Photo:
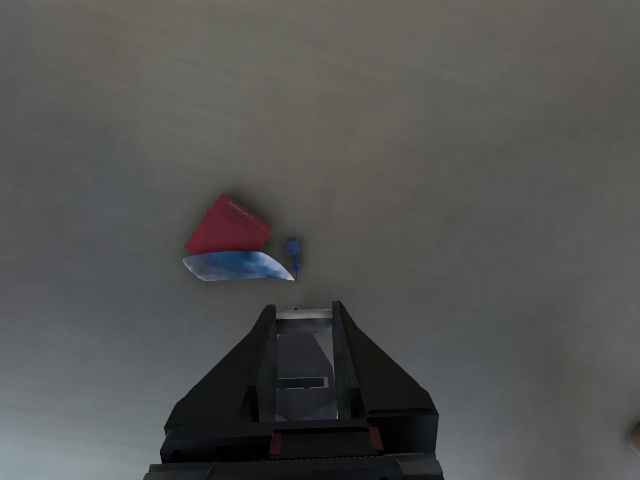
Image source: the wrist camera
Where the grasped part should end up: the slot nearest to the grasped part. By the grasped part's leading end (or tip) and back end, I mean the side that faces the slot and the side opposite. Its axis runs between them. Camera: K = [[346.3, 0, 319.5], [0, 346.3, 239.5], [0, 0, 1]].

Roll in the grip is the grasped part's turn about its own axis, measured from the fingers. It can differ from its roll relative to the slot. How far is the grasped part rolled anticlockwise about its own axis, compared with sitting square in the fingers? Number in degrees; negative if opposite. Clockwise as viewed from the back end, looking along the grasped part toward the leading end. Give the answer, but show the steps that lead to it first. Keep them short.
Across its leading end, its midline runs from (277, 329) to (334, 327)
Square in the fingers, that would run from (277, 329) to (334, 328)
So it's rolled about 0°
Final answer: 0
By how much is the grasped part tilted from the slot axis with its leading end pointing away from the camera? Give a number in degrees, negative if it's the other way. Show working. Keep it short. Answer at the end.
If it were straight, the grasped part would be seen about 55° from end-on
It's seen about 41° from end-on
Its back end leans 55 - 41 = 14° nearer to the camera, so its leading end points further from the camera
Final answer: +14
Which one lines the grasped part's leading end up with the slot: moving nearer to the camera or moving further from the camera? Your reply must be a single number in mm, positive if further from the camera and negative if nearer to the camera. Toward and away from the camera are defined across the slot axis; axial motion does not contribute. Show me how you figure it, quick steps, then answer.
Leading end at (305, 328), slot at (295, 383)
Gap along the axis ≈ 32.0 mm
Pushed straight in, it lands at (306, 376)
Its miss has a component of 6.1 px further from the camera
Scale that way ≈ 1.32 px/mm
Offset = 6.1 / 1.32 = 4.6 mm
Final answer: -4.6
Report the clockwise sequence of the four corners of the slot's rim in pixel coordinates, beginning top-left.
(267, 379), (323, 377), (324, 386), (266, 389)
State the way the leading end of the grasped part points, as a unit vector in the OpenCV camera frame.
[-0.01, 0.82, 0.57]
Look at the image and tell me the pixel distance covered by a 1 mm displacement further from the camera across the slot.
1.4
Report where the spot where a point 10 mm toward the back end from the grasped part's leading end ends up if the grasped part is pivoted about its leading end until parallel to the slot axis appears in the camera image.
(305, 312)
